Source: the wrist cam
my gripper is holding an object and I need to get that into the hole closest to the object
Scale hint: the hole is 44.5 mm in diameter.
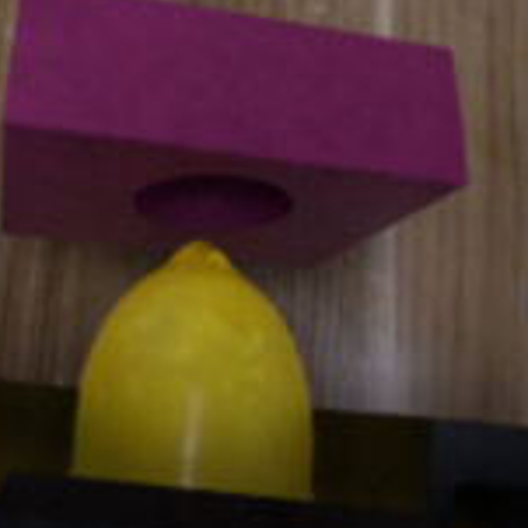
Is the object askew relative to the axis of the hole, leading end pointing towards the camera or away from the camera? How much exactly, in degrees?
towards, 2 degrees
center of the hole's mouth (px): (211, 206)
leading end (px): (200, 240)
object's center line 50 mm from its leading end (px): (191, 434)
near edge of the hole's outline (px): (213, 174)
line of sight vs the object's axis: 74 degrees
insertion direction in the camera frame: [0.06, -0.94, 0.34]
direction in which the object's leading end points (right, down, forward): [0.08, -0.95, 0.31]
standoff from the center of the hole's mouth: 11.6 mm
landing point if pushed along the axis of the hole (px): (201, 200)
